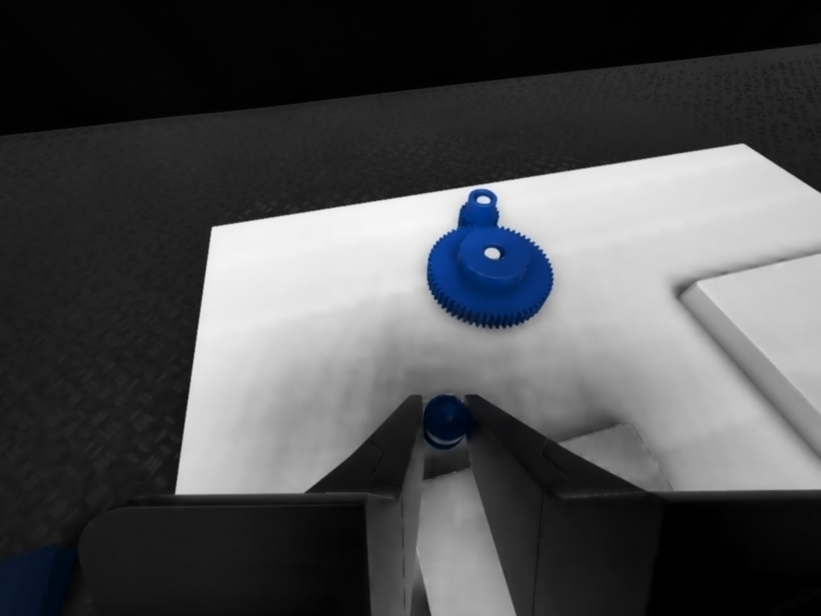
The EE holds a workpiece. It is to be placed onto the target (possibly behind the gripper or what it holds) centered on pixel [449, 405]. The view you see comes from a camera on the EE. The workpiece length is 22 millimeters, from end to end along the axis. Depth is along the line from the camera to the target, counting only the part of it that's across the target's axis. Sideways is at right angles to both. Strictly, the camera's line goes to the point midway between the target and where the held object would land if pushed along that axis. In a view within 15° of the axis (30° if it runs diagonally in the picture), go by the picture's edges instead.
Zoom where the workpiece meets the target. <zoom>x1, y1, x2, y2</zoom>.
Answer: <zoom>390, 360, 510, 480</zoom>
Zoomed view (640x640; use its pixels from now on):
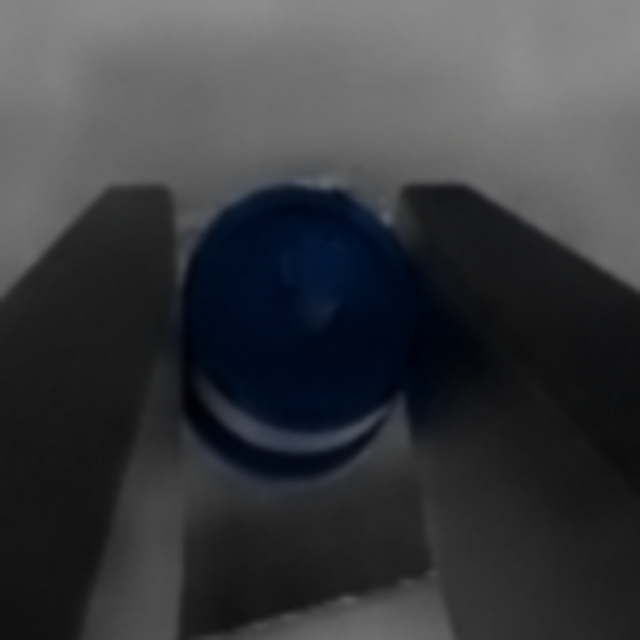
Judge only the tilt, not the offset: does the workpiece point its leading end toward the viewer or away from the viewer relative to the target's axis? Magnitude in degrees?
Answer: 1 deg away
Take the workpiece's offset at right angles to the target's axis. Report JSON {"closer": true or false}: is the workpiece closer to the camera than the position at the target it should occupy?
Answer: {"closer": true}
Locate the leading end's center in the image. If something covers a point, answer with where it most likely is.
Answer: (278, 364)
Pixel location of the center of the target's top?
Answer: (317, 240)
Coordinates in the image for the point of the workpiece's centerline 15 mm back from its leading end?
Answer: (303, 302)
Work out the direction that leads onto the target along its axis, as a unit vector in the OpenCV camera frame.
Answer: [0.00, 0.56, 0.83]
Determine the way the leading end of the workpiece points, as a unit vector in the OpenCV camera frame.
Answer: [-0.01, 0.54, 0.84]
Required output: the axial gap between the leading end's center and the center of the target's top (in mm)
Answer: 2.3
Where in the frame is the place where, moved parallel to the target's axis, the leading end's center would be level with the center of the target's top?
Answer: (275, 373)
